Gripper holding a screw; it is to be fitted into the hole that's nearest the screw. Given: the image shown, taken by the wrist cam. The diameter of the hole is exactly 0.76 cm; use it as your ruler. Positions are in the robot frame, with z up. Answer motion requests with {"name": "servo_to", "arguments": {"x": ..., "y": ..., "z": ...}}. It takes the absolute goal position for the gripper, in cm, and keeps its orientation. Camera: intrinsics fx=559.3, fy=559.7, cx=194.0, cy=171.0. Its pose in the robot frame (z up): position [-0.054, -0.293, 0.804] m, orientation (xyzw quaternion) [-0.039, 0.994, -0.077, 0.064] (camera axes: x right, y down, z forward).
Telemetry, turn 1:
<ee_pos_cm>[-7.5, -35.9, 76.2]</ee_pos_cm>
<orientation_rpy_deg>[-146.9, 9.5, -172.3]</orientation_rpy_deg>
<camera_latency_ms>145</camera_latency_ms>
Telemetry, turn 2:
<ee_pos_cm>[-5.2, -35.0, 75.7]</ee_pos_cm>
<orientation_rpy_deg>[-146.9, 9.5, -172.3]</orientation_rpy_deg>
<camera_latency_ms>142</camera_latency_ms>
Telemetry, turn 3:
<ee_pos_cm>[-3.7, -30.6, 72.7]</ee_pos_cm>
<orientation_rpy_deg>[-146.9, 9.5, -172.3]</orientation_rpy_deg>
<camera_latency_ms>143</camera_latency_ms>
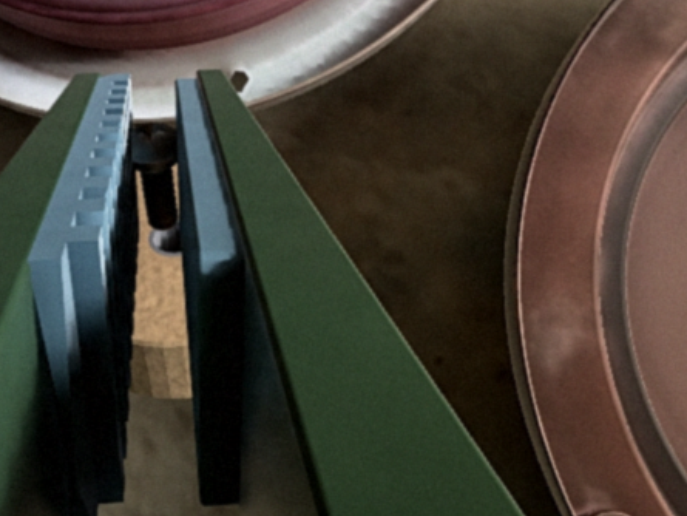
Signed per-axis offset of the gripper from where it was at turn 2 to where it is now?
[1.5, 4.4, -3.0]
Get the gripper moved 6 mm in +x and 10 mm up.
{"name": "servo_to", "arguments": {"x": -3.1, "y": -30.6, "z": 73.7}}
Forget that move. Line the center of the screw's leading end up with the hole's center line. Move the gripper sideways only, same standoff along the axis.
{"name": "servo_to", "arguments": {"x": -3.6, "y": -31.2, "z": 72.1}}
